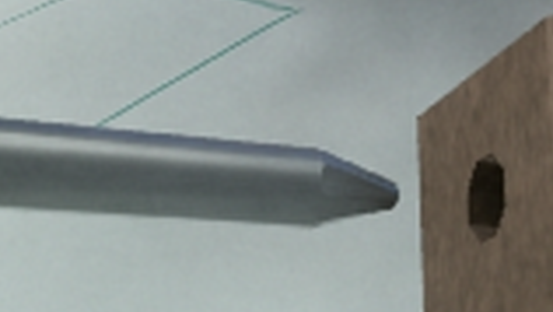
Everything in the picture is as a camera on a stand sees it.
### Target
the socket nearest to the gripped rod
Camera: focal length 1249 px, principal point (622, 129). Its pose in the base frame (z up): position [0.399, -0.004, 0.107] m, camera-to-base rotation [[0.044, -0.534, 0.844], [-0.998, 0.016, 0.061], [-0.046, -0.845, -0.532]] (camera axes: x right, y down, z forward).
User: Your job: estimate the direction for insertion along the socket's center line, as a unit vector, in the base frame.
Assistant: [0.43, -0.82, -0.39]
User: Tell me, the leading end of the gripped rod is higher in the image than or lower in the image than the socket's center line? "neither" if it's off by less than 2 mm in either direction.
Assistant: neither
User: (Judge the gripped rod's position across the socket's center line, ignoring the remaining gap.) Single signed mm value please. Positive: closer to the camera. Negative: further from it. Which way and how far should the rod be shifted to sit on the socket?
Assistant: 3.2
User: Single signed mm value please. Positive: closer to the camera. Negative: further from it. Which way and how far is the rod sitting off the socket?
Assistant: -3.2
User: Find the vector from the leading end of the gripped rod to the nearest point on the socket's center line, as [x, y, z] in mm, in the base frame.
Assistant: [-2.0, -1.8, 1.7]
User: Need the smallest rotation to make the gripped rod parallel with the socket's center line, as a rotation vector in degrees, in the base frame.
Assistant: [0, -1, 1]
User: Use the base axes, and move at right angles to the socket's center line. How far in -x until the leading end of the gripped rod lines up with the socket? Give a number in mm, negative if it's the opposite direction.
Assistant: 2.0
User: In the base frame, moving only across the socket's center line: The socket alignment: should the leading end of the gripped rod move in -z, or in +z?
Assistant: +z
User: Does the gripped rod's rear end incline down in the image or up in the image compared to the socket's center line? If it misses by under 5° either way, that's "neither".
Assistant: neither
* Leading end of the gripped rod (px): (396, 195)
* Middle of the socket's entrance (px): (485, 198)
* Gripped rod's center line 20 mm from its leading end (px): (135, 175)
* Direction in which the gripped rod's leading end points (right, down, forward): [0.86, 0.10, 0.50]
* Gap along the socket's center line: 6.4 mm
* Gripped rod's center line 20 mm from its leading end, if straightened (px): (136, 179)
